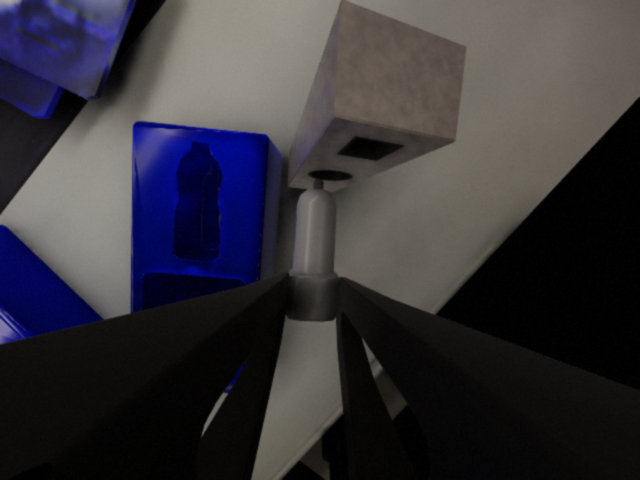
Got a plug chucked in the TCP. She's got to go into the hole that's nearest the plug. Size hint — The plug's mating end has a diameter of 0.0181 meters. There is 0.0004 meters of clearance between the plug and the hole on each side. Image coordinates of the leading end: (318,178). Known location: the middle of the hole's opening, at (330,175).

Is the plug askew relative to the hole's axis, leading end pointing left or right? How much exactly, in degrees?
0°

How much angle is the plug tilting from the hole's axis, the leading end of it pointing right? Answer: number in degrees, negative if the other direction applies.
0

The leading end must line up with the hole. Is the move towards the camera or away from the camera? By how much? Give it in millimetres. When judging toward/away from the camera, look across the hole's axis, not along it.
Away, 7.5 mm

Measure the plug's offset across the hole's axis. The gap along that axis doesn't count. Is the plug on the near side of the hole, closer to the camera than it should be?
Yes

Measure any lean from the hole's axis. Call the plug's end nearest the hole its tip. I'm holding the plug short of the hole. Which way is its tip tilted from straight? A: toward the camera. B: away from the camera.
B

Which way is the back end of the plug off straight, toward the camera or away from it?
Toward the camera, by 6°.

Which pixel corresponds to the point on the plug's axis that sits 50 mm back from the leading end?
(312,288)

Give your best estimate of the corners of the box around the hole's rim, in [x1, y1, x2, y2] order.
[311, 170, 349, 180]

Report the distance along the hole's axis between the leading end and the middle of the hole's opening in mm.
3.4 mm

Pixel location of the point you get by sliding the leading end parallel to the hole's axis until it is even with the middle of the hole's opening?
(319,171)

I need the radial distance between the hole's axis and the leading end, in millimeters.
9.2 mm
